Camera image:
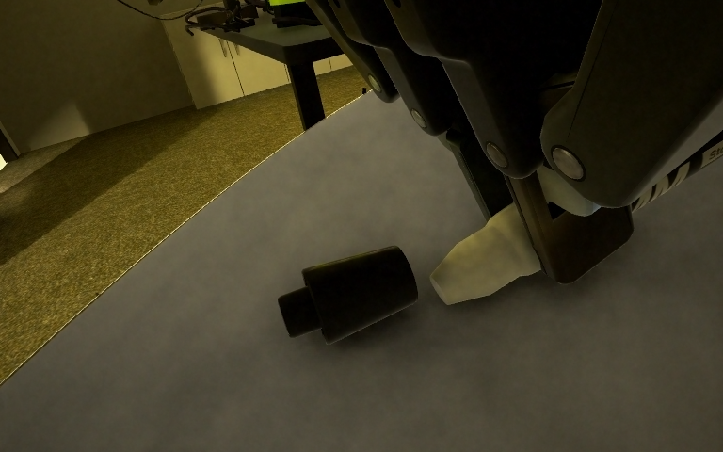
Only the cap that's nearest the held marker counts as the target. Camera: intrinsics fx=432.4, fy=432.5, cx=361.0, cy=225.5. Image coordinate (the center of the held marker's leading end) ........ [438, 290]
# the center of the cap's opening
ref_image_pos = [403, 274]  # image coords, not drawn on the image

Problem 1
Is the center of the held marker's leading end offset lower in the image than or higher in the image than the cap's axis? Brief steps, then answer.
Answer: Leading end at [438, 290], cap at [403, 274]
Gap along the axis ≈ 6.4 mm
Pushed straight in, it lands at [414, 299]
Its miss has a component of 28.1 px down in the image
Scale that way ≈ 4.22 px/mm
Offset = 28.1 / 4.22 = 6.7 mm
Answer: Lower

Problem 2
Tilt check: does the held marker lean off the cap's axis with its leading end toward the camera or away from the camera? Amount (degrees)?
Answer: Away, 8°

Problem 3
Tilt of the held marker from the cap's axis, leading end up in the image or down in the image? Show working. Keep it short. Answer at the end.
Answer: Leading end at [438, 290]
20 mm back along its center line: [507, 247]
If it were straight, that would be at [510, 263]
The difference has a component of 15.5 px up in the image
At about 4.12 px/mm, that's 15.5 / 4.12 = 3.8 mm
Its rear end leans asin(3.8 / 20) = 11° that way, so its leading end points down in the image
Answer: Down

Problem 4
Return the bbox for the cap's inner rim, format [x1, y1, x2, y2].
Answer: [391, 245, 416, 302]

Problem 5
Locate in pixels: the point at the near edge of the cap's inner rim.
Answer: [410, 270]
